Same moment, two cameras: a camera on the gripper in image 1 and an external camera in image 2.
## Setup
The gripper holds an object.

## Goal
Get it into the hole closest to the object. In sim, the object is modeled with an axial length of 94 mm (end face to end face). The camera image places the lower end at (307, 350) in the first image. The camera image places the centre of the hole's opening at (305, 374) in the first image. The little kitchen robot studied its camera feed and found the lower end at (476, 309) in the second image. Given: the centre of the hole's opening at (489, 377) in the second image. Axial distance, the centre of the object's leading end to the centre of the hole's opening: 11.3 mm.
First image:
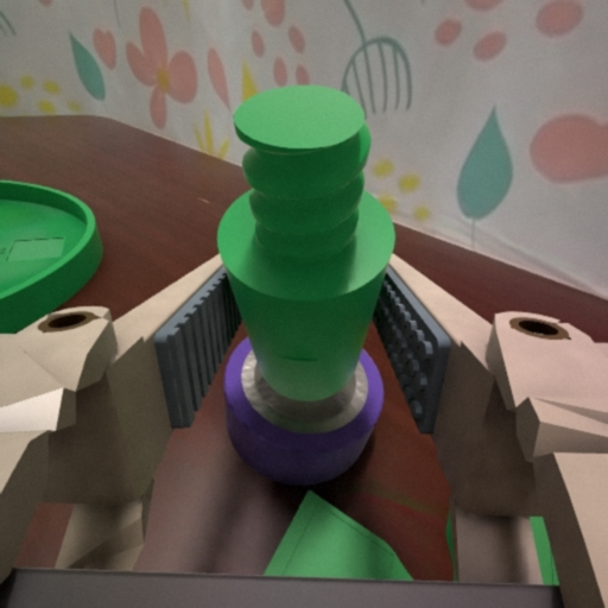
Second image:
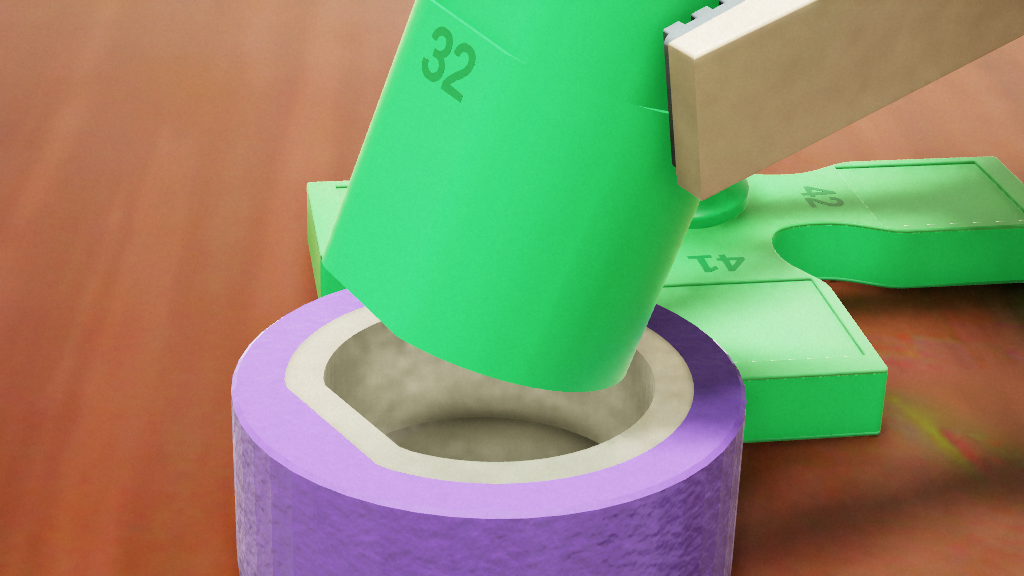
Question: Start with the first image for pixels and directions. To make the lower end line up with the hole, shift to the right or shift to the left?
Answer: right
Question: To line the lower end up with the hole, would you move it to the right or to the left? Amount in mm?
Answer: right, 1.2 mm
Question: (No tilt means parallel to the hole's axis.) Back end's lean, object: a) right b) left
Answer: b
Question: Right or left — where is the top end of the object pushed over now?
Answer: It is pushed over to the left.
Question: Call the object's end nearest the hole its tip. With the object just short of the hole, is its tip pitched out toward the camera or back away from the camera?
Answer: Back away from the camera
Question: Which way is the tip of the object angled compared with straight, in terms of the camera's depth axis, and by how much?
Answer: Away from the camera, 19°
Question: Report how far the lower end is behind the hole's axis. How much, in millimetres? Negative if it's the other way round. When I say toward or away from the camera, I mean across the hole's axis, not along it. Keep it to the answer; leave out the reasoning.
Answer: 3.0
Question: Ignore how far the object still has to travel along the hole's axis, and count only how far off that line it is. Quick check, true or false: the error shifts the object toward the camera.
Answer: False
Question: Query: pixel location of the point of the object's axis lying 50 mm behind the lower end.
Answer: (306, 273)
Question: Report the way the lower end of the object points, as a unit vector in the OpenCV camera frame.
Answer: [0.02, 0.56, 0.83]
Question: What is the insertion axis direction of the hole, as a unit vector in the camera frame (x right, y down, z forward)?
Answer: [-0.13, 0.78, 0.61]
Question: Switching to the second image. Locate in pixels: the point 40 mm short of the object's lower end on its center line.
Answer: (589, 24)
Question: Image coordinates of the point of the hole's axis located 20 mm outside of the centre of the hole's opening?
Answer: (493, 239)
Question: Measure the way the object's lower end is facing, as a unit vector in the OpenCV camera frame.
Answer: [-0.35, 0.88, 0.32]
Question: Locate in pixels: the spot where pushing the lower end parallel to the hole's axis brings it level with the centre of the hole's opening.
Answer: (474, 386)
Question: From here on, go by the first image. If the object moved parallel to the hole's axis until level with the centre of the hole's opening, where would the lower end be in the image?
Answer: (303, 368)
